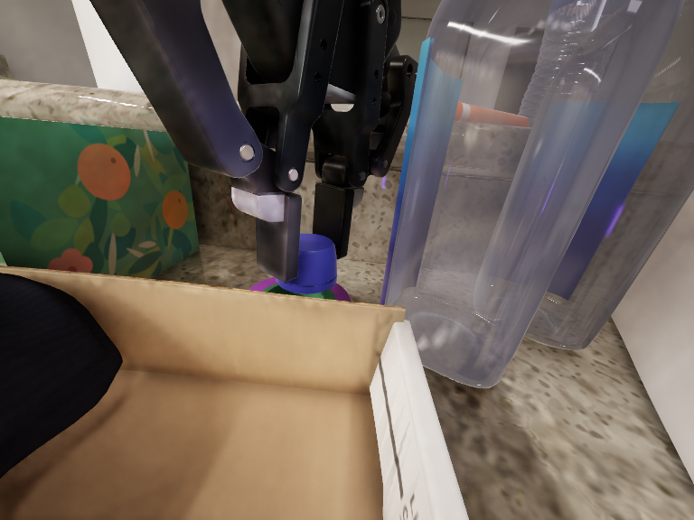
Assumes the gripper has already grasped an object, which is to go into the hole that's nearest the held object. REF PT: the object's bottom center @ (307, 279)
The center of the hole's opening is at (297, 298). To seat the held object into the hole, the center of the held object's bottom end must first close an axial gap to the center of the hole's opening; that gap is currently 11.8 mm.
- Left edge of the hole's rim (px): (263, 298)
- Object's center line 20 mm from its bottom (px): (307, 244)
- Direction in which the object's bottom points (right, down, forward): [-0.08, 0.91, 0.41]
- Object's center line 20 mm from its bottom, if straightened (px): (307, 244)
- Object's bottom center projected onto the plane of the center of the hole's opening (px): (306, 298)
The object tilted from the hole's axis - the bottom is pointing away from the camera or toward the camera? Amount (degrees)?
0°
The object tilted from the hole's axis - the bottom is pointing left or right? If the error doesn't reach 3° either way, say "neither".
neither
